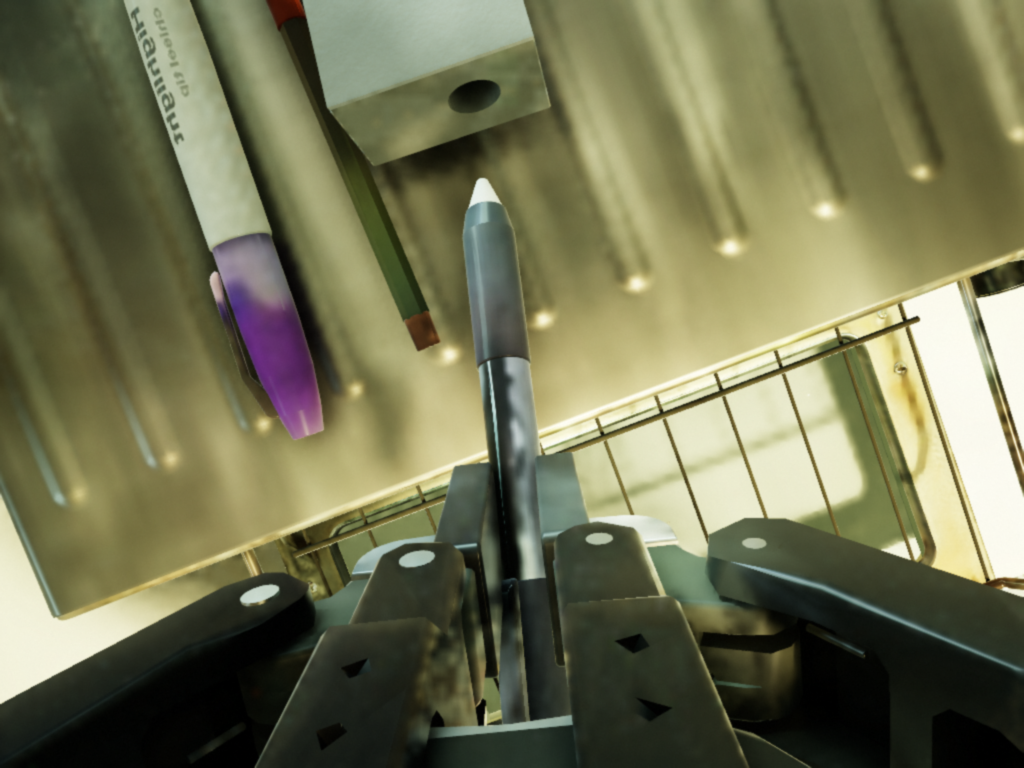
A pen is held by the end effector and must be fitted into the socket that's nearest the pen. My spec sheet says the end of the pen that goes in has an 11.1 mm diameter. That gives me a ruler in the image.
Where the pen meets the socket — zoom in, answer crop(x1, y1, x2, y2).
crop(290, 10, 640, 360)
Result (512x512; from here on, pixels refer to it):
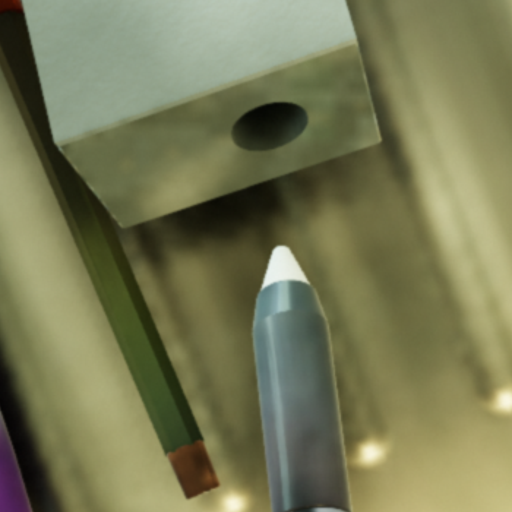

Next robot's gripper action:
Tilt the pen's tail end 7 deg right and 9 deg farther from the camera, pivoting on its leading end. Move the pen 3 mm right. Then push it straight in.

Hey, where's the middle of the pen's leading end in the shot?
(281, 249)

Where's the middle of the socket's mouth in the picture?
(269, 127)

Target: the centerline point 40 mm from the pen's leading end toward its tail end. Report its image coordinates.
(310, 495)

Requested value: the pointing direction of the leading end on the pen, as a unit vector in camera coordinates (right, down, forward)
[-0.11, -0.93, 0.34]

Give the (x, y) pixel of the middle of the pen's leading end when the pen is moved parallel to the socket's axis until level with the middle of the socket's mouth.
(250, 134)

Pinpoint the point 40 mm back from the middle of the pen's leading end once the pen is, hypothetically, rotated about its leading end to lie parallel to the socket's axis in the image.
(348, 500)

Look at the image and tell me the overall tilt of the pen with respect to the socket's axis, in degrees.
11 deg
